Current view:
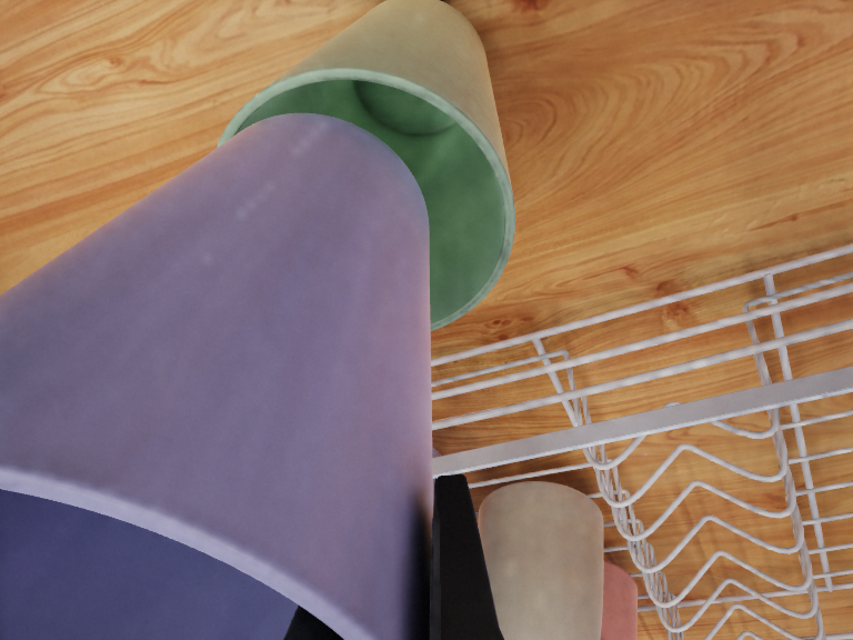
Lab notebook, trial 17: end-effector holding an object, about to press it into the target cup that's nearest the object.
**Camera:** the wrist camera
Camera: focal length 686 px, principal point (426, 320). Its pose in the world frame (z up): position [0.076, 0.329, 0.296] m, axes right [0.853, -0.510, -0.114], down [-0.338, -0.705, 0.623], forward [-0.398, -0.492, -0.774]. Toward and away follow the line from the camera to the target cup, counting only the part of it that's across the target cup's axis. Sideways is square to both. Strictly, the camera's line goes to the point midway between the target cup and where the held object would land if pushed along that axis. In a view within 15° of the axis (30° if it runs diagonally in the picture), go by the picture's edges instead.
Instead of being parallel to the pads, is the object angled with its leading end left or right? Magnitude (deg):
Right, 3°
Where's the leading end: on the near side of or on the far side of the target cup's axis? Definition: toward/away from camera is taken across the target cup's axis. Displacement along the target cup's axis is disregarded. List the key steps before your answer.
Leading end at (318, 220), target cup at (359, 223)
Gap along the axis ≈ 8.0 mm
Pushed straight in, it lands at (325, 205)
Its miss has a component of 2.3 px to the near side
Scale that way ≈ 2.97 px/mm
Offset = 2.3 / 2.97 = 0.8 mm
=> Near side
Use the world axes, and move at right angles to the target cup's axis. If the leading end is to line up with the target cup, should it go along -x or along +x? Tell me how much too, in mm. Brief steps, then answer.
Move right ≈ 10.8 mm, along [0.58, -0.81, 0.00]
Move to the far side ≈ 0.8 mm, along [-0.81, -0.58, 0.00]
x: 10.8 × 0.58 + 0.8 × -0.81 = 5.6 mm
=> +x, 5.6 mm
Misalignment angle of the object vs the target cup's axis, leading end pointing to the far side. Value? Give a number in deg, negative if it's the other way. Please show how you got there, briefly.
Leading end at (318, 220)
50 mm back along its center line: (266, 328)
If it were straight, that would be at (264, 337)
The difference has a component of 8.9 px to the near side
At about 3.33 px/mm, that's 8.9 / 3.33 = 2.7 mm
Its rear end leans asin(2.7 / 50) = 3° that way, so its leading end points to the far side
=> 3
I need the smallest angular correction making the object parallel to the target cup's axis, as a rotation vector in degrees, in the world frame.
[2, -2, 0]
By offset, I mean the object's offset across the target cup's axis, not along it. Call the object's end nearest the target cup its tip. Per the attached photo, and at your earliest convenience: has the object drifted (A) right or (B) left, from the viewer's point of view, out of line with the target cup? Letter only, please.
B
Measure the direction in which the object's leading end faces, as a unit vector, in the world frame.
[-0.04, -0.04, -1.00]
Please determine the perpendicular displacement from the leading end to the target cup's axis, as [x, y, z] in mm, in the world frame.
[5.6, -9.2, 0.0]
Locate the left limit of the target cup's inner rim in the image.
(220, 162)
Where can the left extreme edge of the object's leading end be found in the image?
(213, 174)
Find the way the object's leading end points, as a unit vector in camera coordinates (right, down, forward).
[0.10, -0.58, 0.81]
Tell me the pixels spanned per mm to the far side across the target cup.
2.9
